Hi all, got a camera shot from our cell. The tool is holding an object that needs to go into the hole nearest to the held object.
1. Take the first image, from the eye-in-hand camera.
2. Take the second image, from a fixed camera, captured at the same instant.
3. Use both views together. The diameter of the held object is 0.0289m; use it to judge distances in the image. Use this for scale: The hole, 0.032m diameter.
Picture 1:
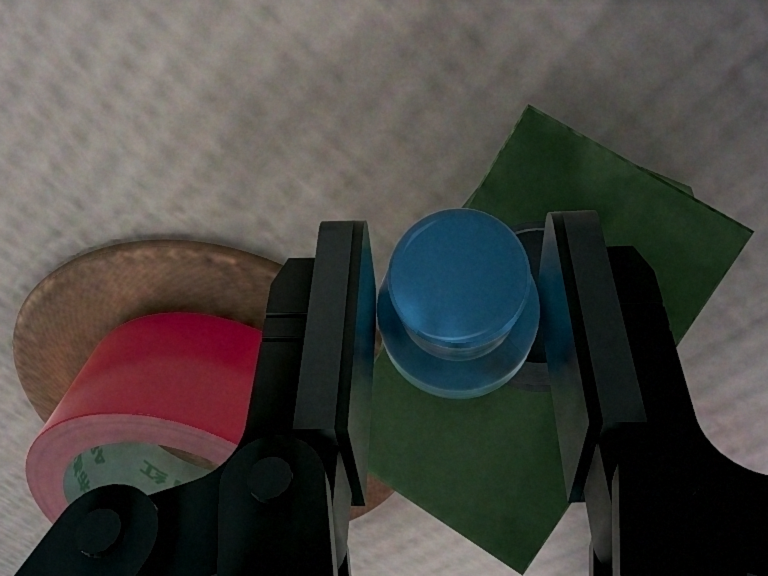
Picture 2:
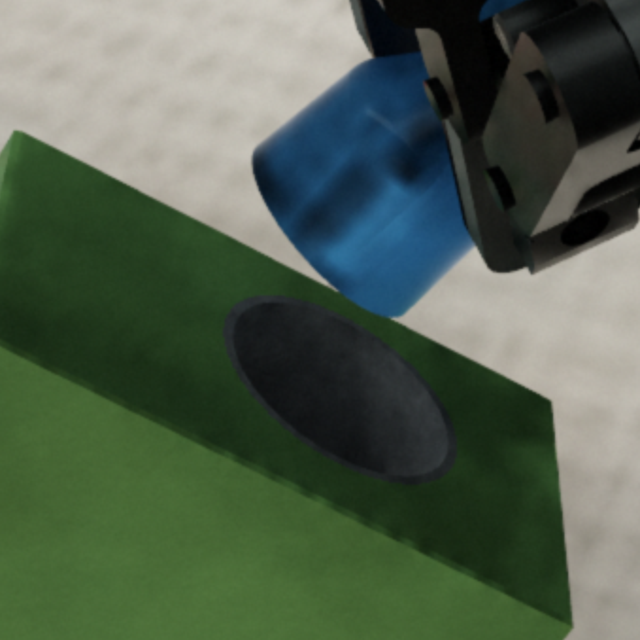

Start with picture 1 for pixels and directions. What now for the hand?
Tilt the object's rear end 6.1° left and 13.7° down in the image, pivoting on its leading end. Move the object 15 mm right and 2 mm up in the image. Then guide it straight in.
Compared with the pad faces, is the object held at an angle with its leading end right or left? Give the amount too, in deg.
0.7° right
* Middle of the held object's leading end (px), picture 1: (457, 322)
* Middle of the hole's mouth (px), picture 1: (539, 307)
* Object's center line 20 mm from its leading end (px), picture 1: (457, 306)
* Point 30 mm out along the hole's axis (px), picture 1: (539, 323)
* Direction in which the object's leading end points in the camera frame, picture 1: [0.09, 0.17, 0.98]
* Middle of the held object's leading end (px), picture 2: (329, 230)
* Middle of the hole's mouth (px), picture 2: (341, 387)
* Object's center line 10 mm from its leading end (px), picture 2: (385, 181)
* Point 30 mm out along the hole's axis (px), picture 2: (463, 212)
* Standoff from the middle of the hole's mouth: 13 mm
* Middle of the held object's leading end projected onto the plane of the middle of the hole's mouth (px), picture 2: (279, 305)
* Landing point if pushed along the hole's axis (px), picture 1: (463, 315)
